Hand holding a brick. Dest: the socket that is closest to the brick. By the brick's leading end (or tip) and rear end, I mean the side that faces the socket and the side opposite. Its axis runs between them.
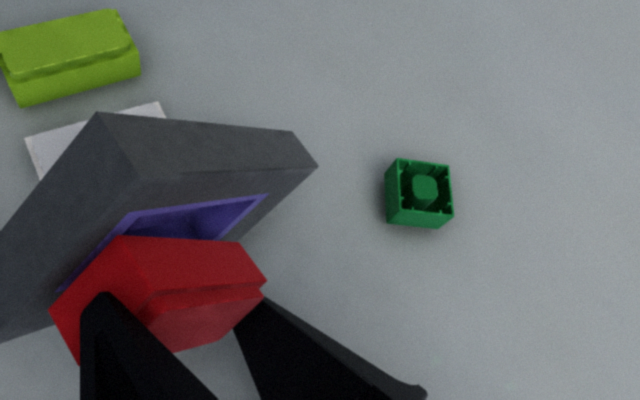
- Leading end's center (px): (157, 270)
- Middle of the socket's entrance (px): (179, 234)
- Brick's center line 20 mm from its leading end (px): (189, 318)
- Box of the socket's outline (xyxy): [76, 198, 256, 282]
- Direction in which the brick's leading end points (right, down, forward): [-0.61, -0.72, 0.32]
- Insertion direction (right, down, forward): [-0.59, -0.78, 0.19]
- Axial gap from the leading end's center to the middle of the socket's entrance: 7.9 mm
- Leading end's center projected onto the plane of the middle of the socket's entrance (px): (145, 251)

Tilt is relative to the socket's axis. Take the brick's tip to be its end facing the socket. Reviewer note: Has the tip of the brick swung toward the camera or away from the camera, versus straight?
The tip has swung 9° away from the camera.

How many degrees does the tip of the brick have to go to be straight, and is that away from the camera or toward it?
9°, toward the camera

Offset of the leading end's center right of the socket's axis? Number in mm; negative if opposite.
-12.1

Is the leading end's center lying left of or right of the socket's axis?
Left

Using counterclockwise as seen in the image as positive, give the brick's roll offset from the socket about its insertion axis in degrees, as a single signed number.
-8

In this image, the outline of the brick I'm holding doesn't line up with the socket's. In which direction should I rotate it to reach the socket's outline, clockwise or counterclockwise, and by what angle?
Counterclockwise, 8°.

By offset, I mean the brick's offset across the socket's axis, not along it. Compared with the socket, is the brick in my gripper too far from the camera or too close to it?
It's too close to the camera.

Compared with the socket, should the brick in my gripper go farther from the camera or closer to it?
It should go farther from the camera.
